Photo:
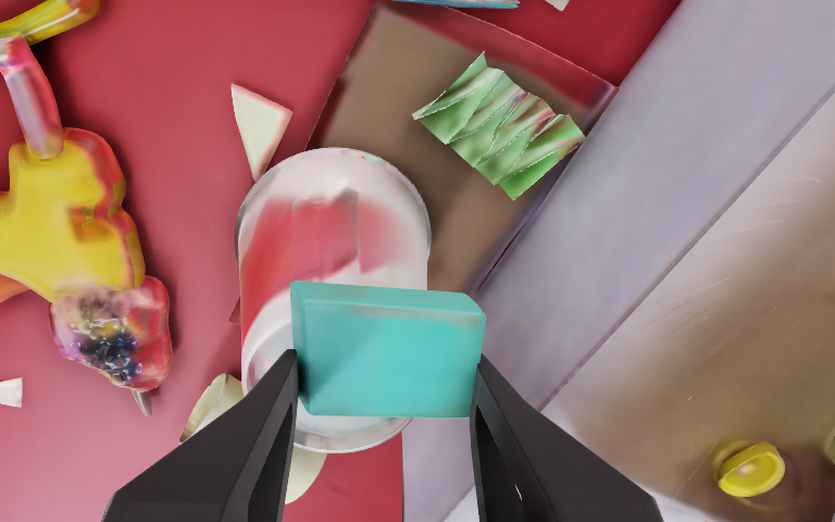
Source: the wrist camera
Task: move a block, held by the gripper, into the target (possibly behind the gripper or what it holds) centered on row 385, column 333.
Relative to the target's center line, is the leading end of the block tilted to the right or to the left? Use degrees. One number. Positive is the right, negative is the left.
-1

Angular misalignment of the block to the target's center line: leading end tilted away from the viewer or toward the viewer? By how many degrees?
3° toward

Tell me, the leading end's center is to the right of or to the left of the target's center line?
Right

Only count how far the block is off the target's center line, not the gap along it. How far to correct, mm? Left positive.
12.1 mm

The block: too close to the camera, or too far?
Too close

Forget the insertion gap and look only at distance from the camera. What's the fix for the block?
Move it away from the camera.

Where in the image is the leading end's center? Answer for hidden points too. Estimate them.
(380, 342)

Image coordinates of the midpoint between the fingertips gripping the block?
(385, 368)

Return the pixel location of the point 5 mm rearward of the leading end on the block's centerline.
(380, 355)

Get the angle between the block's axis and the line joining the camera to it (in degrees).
40

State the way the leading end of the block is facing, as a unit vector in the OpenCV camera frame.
[-0.05, -0.55, 0.83]

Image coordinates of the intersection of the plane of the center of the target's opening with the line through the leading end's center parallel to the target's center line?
(380, 334)
